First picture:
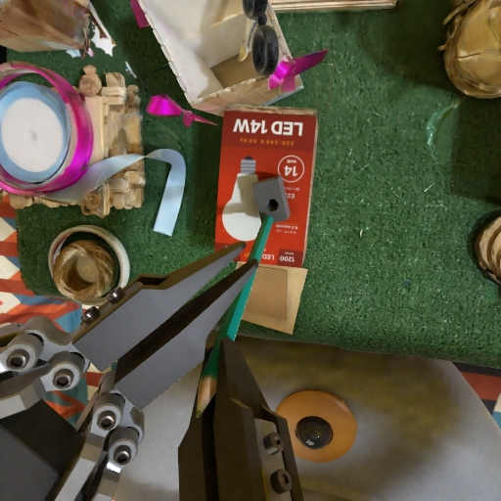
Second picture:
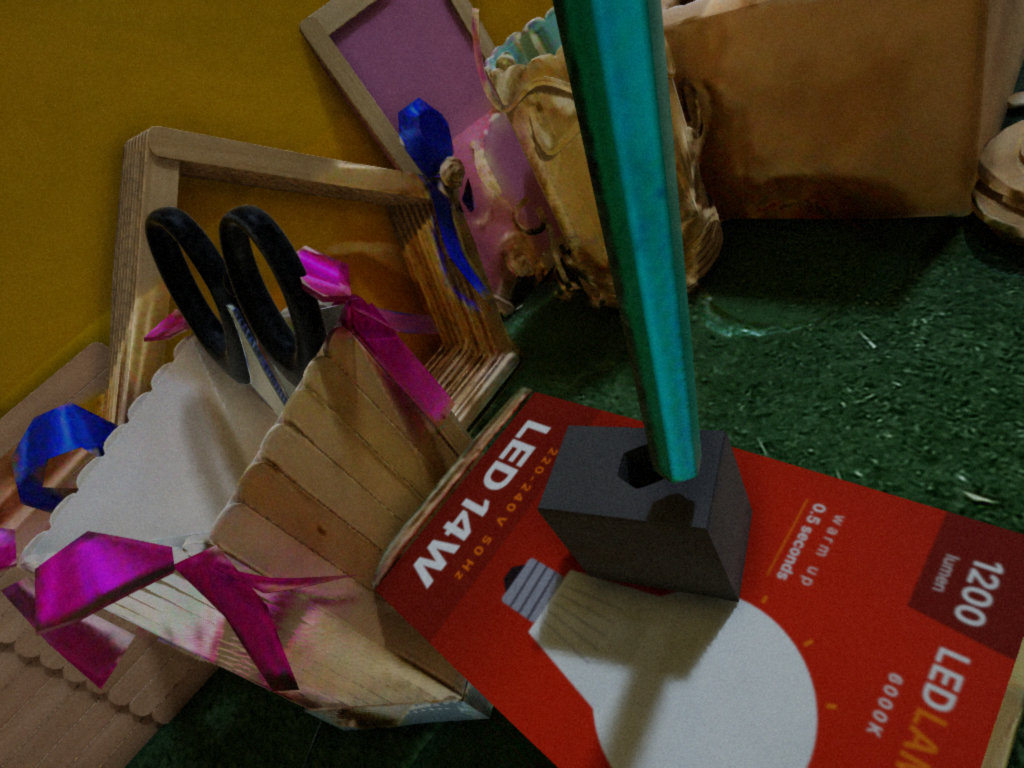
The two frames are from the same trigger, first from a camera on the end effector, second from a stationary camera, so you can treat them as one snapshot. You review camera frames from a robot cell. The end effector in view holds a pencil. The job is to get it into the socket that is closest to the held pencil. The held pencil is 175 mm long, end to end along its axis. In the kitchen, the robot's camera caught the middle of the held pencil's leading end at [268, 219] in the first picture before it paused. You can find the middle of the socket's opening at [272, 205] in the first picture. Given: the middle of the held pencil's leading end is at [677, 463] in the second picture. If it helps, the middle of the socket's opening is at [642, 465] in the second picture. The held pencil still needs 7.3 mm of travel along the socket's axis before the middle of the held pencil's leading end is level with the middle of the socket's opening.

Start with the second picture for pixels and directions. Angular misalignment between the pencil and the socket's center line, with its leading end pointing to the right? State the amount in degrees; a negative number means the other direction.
-7.2
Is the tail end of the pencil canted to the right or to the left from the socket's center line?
right
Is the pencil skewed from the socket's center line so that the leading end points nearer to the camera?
no
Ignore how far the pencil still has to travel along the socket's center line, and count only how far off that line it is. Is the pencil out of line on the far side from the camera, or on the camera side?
On the camera side, 8 mm.
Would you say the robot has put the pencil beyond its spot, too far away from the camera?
No
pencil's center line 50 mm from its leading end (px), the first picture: [257, 249]
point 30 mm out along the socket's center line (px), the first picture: [266, 211]
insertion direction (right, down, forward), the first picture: [0.18, -0.25, 0.95]
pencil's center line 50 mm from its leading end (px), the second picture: [636, 193]
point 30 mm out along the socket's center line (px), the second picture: [583, 349]
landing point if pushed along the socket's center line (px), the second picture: [688, 488]
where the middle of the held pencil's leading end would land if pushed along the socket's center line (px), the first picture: [269, 218]
